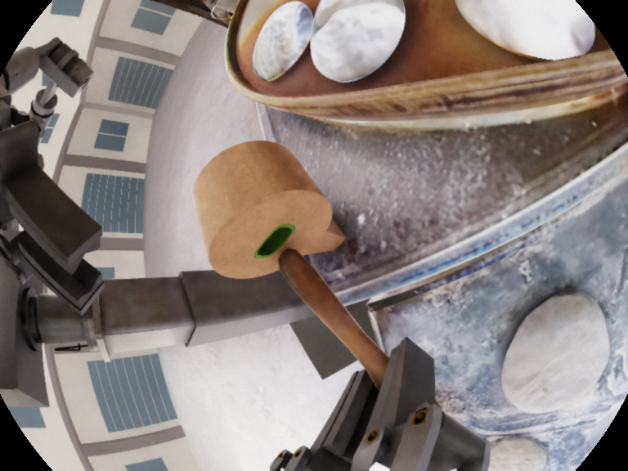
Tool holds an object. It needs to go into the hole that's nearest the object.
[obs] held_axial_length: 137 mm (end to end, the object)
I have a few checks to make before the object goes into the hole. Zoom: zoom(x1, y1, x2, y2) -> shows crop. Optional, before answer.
zoom(230, 190, 400, 360)
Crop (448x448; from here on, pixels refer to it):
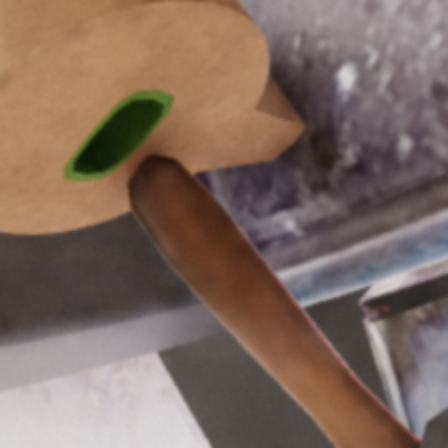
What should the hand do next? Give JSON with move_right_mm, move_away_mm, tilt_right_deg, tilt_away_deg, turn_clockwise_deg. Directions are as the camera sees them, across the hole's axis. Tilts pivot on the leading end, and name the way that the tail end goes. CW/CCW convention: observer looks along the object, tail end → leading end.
{"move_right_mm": -1.4, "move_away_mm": -14.8, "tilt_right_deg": -10, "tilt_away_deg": -3, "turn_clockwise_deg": 0}
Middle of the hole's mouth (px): [117, 138]
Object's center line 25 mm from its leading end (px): [203, 245]
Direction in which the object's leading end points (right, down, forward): [-0.63, -0.68, 0.38]
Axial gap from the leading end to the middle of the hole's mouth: 1.1 mm
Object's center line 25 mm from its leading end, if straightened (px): [186, 254]
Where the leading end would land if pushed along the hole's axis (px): [137, 163]
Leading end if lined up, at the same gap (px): [119, 142]
